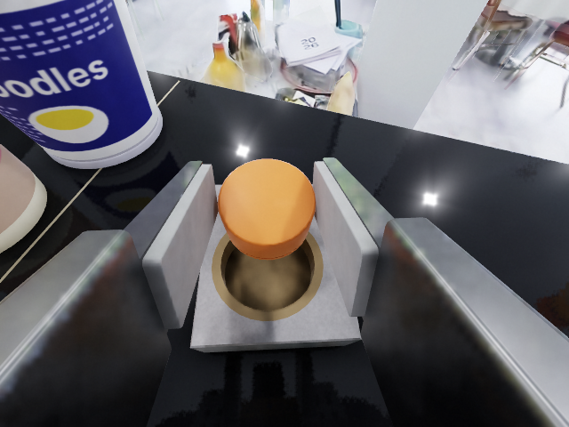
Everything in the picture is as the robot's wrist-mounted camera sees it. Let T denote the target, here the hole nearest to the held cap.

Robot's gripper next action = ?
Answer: Swing the held cap's top 8.2° further from the camera, pivoting on its lower end. Shift the held cap 12.7 mm nearer to the camera. Then push it straight in.

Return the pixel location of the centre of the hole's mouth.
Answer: [268, 261]

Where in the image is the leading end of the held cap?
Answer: [268, 218]

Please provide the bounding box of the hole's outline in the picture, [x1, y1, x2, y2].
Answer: [220, 221, 314, 310]

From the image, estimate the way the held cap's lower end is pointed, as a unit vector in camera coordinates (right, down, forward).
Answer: [-0.05, 0.40, 0.92]

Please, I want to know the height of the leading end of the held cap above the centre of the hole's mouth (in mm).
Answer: 12.3 mm

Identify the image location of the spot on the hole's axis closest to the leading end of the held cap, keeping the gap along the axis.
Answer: [268, 249]
